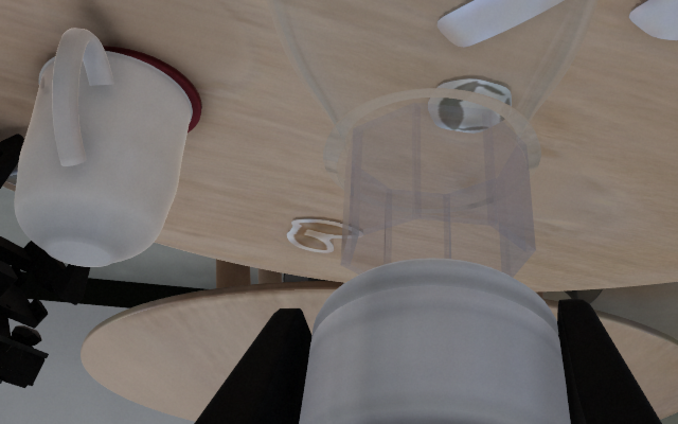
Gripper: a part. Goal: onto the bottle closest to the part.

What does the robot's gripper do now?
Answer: Tilt the part's tail end 16° farther from the camera, pivoting on its leading end. Move the part 1.8 mm closer to the camera. Then push it straight on.
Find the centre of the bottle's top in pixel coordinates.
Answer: (434, 258)
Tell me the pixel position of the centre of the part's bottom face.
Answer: (434, 325)
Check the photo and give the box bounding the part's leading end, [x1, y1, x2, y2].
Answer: [319, 251, 554, 384]
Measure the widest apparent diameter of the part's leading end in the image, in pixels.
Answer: 235
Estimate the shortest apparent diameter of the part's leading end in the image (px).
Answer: 132
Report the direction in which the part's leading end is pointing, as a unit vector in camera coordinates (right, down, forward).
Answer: [0.09, -0.73, 0.68]
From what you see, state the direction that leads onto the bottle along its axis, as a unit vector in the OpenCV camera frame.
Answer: [0.05, -0.89, 0.46]
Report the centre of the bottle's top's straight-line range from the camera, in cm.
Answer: 9.9 cm
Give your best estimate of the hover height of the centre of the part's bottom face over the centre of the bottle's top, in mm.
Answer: 9.1
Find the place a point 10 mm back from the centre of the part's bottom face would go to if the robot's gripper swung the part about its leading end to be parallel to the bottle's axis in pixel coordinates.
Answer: (435, 399)
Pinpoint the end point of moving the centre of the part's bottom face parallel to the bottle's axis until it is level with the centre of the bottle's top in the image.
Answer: (433, 263)
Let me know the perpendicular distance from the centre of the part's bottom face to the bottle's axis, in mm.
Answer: 1.8
